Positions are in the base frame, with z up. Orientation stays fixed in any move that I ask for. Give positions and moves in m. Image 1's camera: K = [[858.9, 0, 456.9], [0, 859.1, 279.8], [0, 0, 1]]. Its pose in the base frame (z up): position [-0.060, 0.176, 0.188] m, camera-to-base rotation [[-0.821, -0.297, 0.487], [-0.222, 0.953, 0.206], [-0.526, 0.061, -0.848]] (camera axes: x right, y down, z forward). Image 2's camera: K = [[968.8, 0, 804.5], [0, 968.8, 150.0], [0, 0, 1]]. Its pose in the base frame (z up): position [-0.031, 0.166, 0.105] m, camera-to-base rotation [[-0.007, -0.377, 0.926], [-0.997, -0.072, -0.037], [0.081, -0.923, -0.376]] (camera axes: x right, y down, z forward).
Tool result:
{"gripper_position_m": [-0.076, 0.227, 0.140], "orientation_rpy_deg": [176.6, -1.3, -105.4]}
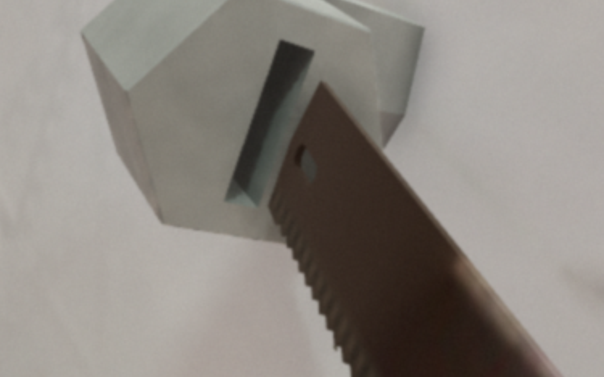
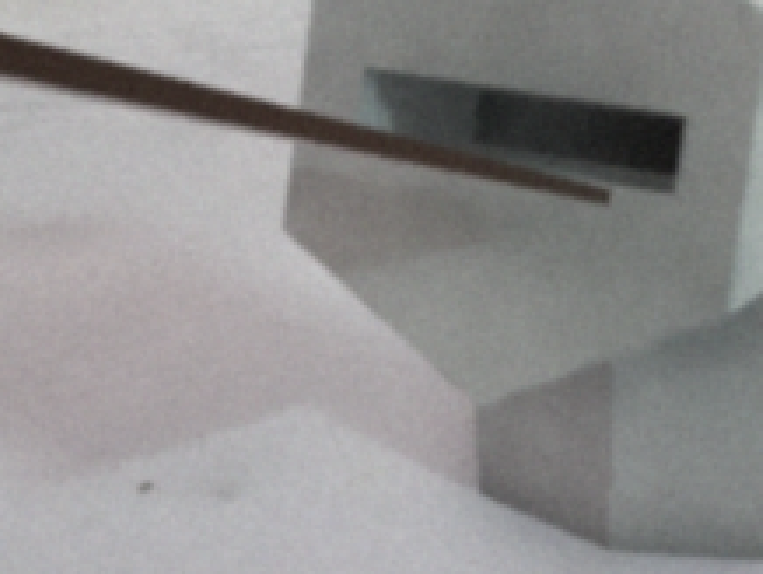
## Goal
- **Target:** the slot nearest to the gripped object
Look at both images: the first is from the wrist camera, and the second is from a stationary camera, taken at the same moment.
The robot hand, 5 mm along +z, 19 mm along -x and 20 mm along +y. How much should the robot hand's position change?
[-0.019, 0.020, 0.005]
